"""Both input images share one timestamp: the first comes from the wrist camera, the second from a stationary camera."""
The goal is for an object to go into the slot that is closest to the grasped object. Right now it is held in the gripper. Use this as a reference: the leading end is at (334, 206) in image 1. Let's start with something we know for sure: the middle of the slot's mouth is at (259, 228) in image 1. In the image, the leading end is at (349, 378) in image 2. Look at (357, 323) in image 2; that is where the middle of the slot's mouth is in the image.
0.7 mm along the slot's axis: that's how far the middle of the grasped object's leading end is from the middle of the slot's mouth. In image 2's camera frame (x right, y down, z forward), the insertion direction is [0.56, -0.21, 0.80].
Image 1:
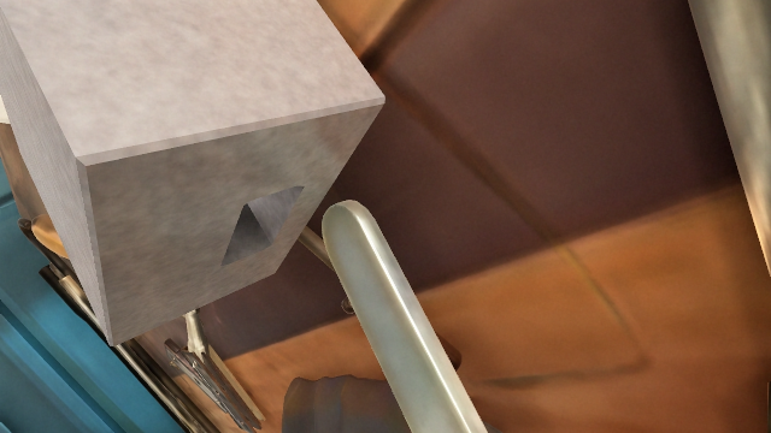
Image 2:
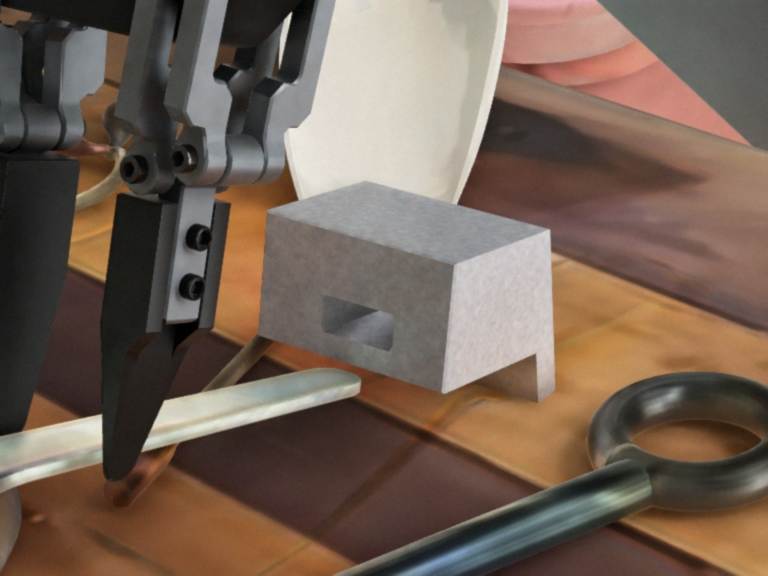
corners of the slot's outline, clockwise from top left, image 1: (244, 202), (306, 182), (270, 247), (219, 267)
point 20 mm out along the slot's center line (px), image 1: (328, 346)
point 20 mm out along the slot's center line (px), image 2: (307, 342)
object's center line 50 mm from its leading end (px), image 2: (206, 413)
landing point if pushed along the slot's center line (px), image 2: (351, 377)
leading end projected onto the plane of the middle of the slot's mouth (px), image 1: (332, 202)

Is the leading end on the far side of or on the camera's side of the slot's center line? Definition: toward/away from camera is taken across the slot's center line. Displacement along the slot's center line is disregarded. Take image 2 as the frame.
far side

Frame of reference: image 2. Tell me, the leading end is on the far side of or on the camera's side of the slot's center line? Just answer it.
far side

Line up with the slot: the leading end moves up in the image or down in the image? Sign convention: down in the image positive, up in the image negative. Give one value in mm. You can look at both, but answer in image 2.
-11.4

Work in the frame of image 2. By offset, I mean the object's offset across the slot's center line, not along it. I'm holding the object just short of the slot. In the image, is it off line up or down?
down

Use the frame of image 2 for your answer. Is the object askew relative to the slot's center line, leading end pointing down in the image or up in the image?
down

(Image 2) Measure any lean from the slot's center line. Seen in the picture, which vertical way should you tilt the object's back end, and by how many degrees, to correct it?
Down, 6°

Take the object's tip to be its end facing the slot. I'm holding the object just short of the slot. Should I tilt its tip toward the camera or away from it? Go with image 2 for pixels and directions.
Away from the camera.

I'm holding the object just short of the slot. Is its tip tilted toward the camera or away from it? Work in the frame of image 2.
Toward the camera.

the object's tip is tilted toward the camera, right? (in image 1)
yes

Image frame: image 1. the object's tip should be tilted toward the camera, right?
no

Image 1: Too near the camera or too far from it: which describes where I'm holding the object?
Too far from it.

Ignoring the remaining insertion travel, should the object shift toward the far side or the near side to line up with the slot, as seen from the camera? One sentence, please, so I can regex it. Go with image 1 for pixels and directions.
It should shift toward the near side.
